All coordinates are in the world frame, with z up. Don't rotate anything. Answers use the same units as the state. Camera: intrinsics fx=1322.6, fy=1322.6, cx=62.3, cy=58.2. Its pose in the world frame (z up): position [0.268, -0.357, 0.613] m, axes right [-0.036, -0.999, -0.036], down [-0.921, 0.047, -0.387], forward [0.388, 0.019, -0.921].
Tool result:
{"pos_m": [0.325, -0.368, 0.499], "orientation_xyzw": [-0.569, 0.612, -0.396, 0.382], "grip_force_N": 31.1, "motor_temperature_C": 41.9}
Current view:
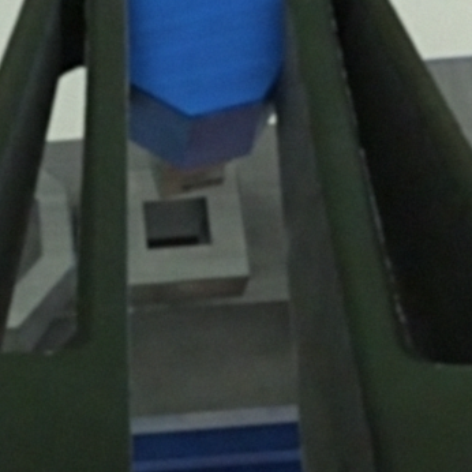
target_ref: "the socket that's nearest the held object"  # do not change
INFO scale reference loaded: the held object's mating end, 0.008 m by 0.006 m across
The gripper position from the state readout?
[0.325, -0.368, 0.499]

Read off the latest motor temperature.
41.9 C

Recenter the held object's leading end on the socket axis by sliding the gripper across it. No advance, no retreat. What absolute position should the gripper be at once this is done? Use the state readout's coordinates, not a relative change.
[0.324, -0.368, 0.499]
